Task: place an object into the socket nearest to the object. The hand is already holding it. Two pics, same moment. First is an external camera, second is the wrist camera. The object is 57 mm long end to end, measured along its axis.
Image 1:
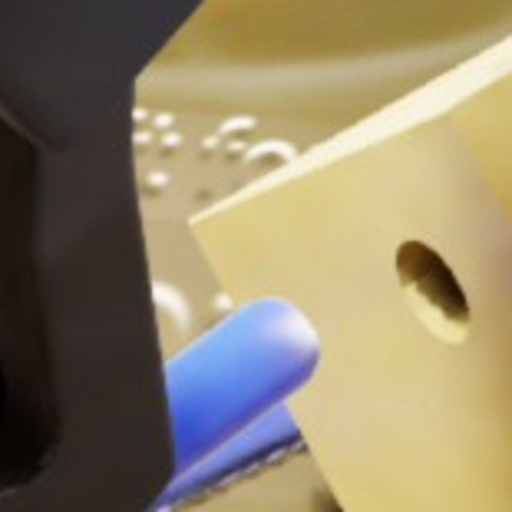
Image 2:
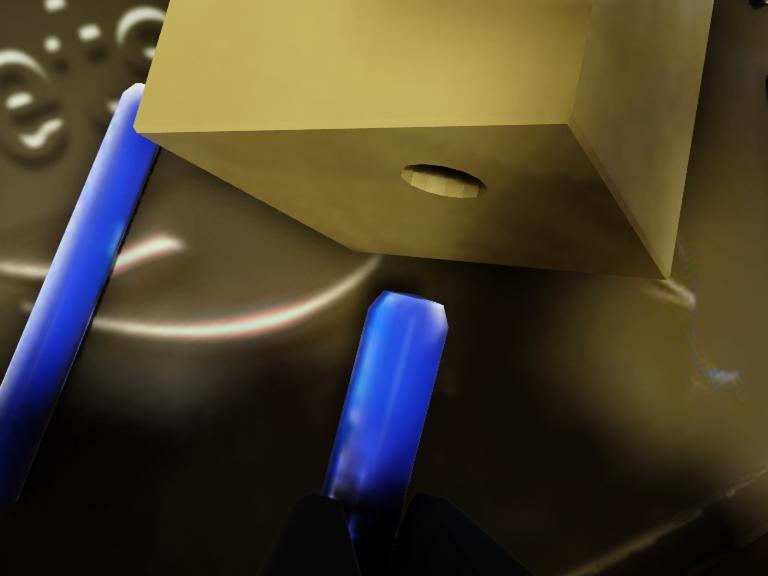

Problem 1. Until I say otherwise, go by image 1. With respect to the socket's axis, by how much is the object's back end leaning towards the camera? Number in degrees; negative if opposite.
-7
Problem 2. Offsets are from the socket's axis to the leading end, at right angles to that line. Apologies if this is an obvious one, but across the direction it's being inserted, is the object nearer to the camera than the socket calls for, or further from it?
nearer
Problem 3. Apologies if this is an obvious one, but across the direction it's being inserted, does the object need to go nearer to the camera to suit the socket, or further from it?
further
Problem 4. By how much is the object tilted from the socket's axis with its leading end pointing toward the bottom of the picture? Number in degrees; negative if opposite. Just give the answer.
-6
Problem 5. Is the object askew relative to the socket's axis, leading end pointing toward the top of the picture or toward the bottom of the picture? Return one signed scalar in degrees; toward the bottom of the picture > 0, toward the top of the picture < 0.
-6
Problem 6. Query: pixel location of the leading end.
(300, 325)
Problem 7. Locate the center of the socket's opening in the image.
(433, 291)
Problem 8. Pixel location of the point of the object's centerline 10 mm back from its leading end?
(191, 408)
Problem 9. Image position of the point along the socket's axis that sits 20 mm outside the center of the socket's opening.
(211, 420)
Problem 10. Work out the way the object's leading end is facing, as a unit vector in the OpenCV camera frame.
[0.74, -0.57, 0.36]
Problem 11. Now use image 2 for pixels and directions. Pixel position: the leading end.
(414, 294)
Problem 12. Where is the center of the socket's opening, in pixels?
(443, 181)
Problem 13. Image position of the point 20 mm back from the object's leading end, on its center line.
(356, 525)
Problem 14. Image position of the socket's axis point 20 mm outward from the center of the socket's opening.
(395, 400)
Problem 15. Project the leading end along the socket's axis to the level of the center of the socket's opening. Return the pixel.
(441, 170)
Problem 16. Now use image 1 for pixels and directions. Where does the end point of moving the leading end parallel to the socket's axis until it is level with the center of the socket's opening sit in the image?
(421, 255)
